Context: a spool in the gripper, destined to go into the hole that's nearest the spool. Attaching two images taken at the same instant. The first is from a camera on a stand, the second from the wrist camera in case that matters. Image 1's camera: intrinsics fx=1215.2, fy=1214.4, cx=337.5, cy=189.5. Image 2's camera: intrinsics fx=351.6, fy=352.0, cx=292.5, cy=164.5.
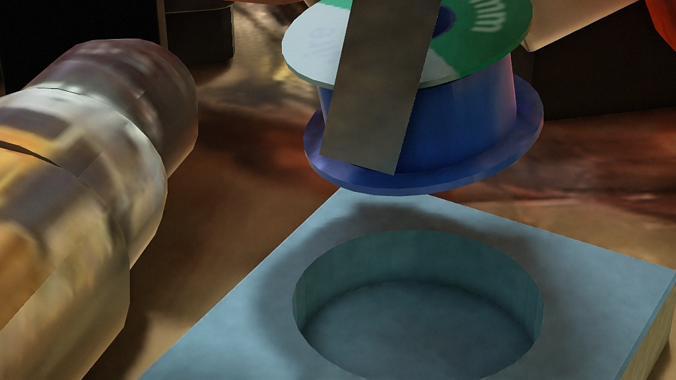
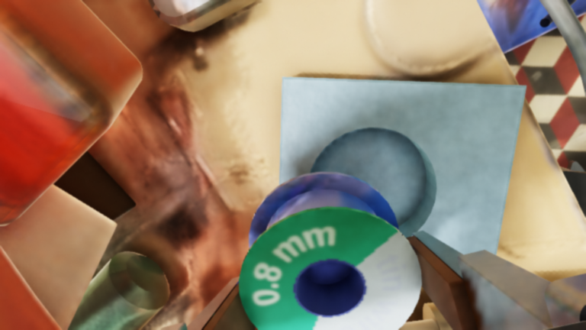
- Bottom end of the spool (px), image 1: x=422, y=127
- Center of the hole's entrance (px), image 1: x=417, y=301
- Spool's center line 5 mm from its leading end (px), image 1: x=419, y=109
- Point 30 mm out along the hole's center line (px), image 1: x=422, y=194
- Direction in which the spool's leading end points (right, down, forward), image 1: [0.18, 0.82, 0.54]
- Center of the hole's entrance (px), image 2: x=370, y=191
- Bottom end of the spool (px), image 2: x=323, y=239
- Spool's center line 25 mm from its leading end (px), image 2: x=329, y=284
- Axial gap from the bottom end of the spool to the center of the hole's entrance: 33.1 mm
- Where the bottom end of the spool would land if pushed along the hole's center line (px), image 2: x=323, y=210
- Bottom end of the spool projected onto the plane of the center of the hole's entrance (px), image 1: x=417, y=242

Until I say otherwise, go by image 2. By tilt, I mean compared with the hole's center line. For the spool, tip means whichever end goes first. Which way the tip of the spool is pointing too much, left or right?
It points too much to the left.

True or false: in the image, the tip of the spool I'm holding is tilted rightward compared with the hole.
False

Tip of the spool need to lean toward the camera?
No

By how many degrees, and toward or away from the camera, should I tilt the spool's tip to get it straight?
9.7 degrees, away from the camera.

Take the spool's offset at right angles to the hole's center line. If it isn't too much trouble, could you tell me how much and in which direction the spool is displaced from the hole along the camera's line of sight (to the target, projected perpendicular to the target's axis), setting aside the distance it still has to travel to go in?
5.3 mm away from the camera

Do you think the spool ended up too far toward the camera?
No

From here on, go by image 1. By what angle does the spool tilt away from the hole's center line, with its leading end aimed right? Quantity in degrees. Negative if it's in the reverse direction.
10.0
